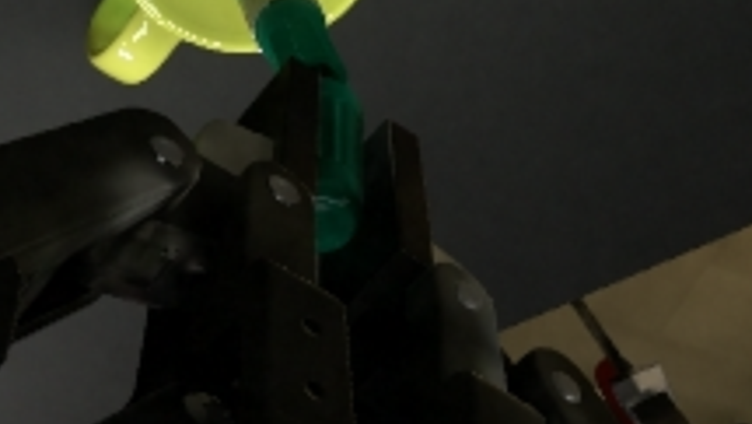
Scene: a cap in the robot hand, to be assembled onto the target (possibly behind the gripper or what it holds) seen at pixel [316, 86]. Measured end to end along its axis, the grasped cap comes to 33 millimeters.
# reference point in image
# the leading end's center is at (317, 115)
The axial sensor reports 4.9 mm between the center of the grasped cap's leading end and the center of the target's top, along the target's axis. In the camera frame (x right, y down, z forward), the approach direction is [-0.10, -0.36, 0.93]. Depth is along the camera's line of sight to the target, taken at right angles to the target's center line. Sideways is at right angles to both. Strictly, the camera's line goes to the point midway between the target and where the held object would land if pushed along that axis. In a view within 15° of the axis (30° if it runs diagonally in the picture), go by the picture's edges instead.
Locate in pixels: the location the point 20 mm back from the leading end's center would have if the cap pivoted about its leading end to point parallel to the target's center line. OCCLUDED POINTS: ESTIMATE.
(338, 166)

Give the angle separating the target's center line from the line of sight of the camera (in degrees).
27

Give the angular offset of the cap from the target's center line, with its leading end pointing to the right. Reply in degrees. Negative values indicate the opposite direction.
12

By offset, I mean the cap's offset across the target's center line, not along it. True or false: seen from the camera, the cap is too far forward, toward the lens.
False

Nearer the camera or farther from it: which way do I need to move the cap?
Nearer the camera.

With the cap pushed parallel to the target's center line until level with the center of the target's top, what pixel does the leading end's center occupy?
(312, 104)

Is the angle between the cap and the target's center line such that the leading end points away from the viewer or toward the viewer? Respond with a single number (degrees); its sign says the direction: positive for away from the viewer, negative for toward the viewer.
-2

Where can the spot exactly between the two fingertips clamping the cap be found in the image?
(324, 137)

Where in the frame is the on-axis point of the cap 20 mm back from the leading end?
(317, 177)
